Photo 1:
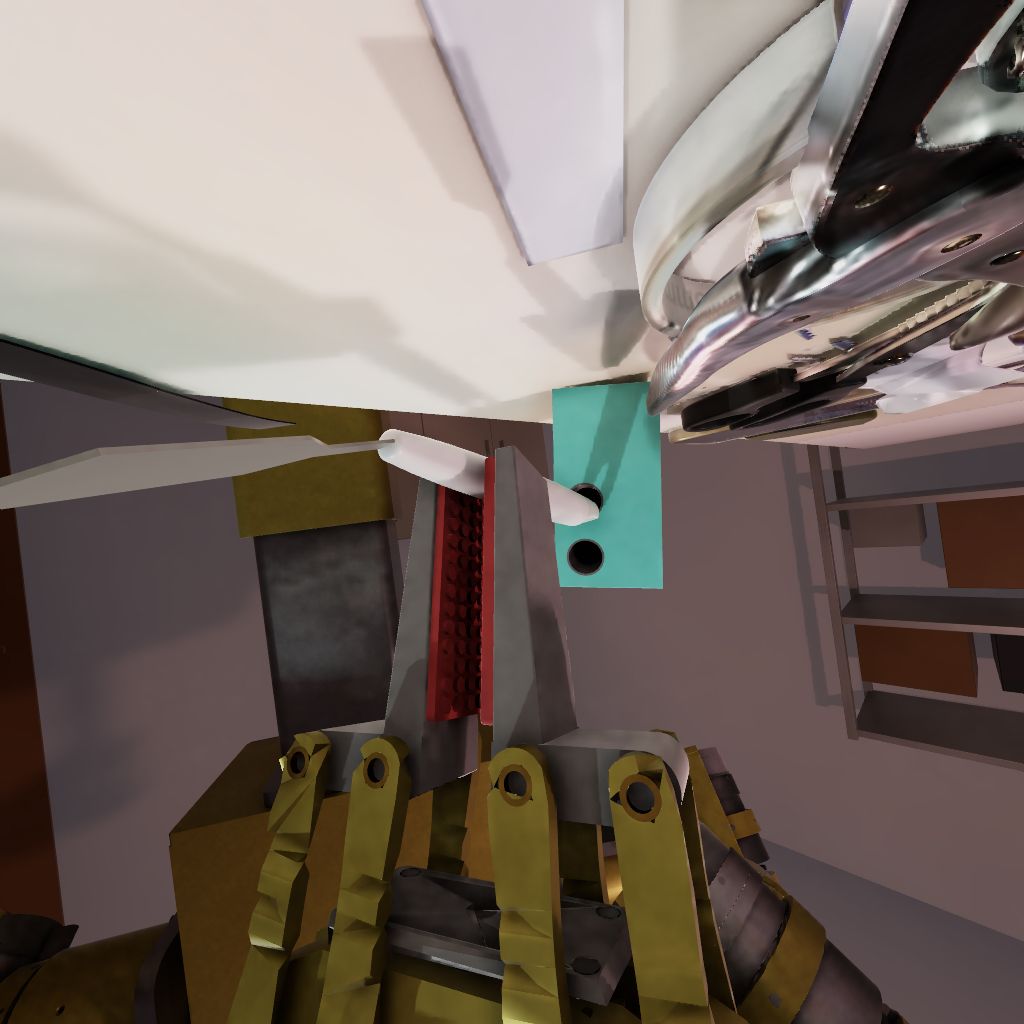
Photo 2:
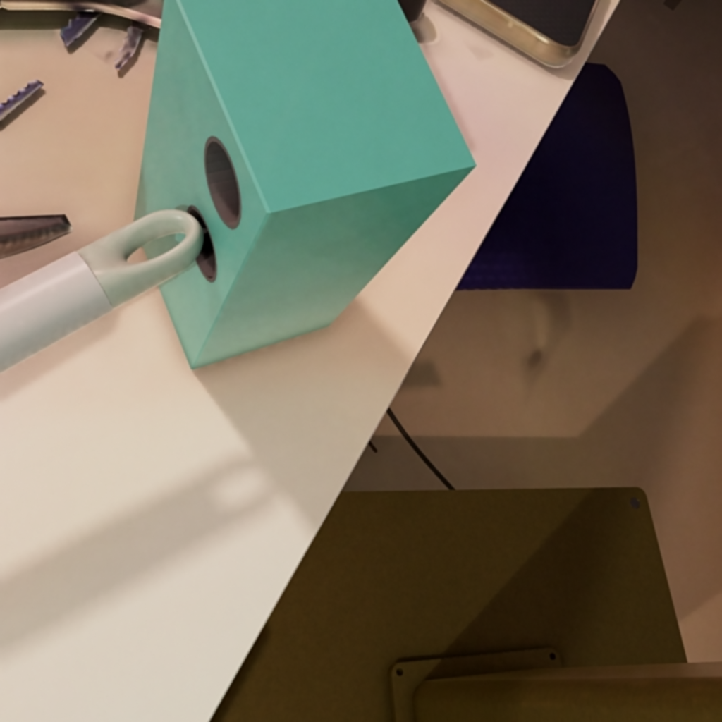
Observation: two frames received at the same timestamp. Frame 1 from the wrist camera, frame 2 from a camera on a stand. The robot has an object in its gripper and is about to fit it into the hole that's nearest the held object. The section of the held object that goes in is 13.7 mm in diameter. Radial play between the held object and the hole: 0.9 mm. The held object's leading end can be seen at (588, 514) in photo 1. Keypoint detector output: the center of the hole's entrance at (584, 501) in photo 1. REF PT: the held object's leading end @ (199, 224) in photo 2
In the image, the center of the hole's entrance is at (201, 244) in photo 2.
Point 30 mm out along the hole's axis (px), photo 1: (581, 500)
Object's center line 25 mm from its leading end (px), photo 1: (572, 509)
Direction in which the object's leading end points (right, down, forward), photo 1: [0.42, 0.09, 0.90]
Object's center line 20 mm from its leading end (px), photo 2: (114, 269)
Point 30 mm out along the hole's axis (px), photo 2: (60, 278)
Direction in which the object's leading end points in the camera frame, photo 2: [0.77, -0.52, 0.35]
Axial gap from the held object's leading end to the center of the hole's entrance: 0.8 mm
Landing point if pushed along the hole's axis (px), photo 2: (202, 224)
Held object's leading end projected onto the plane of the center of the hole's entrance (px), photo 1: (588, 514)
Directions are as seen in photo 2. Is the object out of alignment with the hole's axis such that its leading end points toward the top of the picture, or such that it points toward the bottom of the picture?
Up
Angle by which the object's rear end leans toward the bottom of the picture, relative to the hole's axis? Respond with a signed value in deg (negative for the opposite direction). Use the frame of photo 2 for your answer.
14.4
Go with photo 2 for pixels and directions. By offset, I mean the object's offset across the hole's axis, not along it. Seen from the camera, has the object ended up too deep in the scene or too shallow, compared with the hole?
Too shallow
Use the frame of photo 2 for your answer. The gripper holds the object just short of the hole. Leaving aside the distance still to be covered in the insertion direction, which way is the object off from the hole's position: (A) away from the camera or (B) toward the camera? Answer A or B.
B
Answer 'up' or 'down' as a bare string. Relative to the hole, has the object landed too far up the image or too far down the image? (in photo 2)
up
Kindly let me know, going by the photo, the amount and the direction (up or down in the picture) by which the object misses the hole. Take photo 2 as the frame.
Up, 4.1 mm
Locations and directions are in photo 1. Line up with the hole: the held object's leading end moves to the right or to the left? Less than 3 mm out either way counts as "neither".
neither
